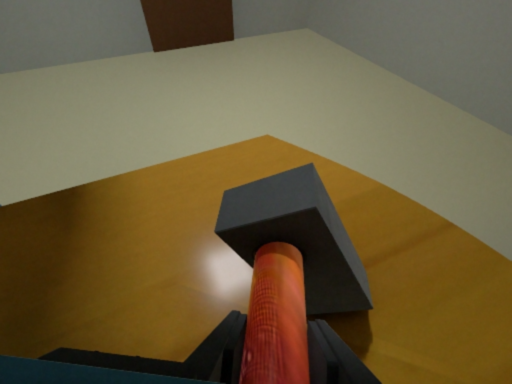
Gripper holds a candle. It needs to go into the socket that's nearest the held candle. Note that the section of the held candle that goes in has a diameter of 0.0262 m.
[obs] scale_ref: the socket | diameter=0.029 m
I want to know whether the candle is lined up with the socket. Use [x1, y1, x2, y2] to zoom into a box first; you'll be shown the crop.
[160, 164, 380, 384]
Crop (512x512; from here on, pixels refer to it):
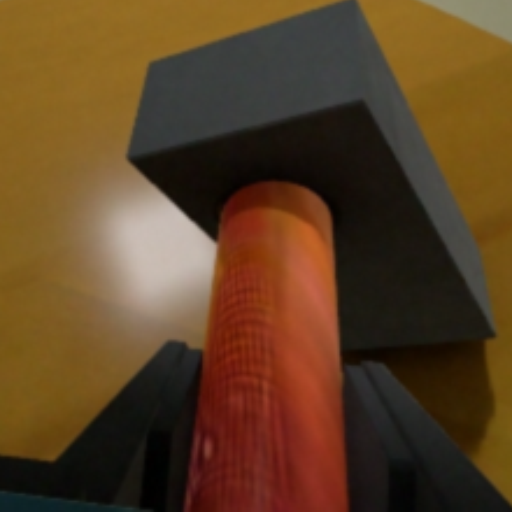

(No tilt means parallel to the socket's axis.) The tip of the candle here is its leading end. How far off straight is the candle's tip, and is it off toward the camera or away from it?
13°, away from the camera

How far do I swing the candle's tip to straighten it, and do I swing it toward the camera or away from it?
13°, toward the camera

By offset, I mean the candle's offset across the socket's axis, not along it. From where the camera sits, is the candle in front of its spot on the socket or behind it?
in front

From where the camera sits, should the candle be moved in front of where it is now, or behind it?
behind

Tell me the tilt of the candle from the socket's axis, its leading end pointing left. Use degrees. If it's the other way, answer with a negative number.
1

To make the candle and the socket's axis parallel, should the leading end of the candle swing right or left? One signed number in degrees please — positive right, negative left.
1
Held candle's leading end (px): (276, 219)
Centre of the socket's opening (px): (276, 215)
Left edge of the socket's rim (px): (218, 212)
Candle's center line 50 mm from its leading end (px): (270, 445)
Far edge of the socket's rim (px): (275, 243)
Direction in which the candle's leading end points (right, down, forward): [0.09, -0.56, 0.82]
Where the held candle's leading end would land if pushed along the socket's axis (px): (276, 206)
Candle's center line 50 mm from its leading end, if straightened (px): (265, 467)
